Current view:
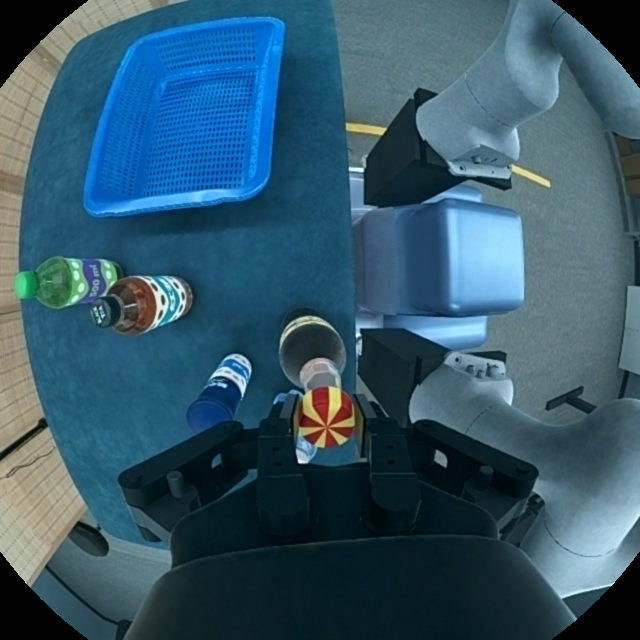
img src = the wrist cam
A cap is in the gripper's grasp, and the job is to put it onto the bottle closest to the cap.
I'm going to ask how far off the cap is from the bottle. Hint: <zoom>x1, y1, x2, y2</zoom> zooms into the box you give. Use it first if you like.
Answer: <zoom>270, 360, 370, 460</zoom>
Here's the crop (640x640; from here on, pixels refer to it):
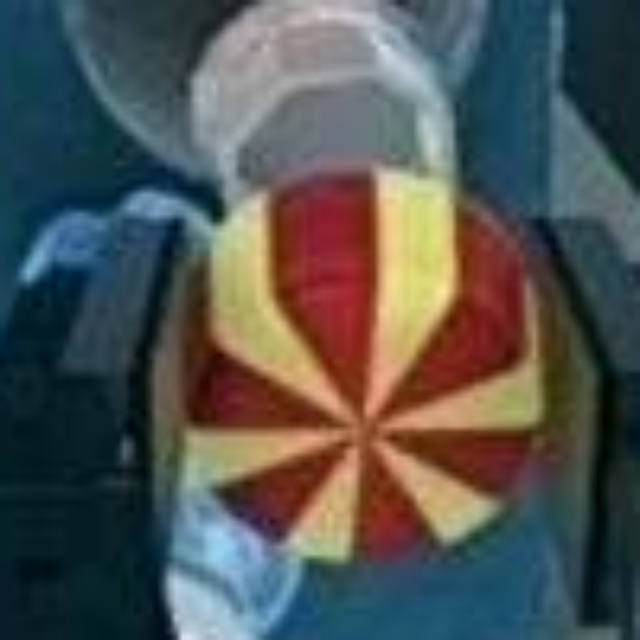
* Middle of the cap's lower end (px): [357, 323]
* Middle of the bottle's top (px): [342, 177]
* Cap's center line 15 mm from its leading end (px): [362, 411]
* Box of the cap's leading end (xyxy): [182, 166, 532, 465]
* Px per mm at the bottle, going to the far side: 8.6
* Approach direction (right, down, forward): [-0.12, -0.15, 0.98]
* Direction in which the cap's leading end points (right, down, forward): [-0.01, -0.19, 0.98]
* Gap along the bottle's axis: 28.8 mm
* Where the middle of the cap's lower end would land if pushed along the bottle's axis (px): [320, 198]
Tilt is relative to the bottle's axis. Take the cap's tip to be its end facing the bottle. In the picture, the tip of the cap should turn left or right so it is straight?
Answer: left
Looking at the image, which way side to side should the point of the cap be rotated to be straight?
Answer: Left
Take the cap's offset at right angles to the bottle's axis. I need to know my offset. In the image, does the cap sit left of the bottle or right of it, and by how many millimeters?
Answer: Left of it, 2.8 mm
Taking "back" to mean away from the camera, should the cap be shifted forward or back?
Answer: forward
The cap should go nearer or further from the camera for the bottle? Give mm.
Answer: Nearer, 1.6 mm.
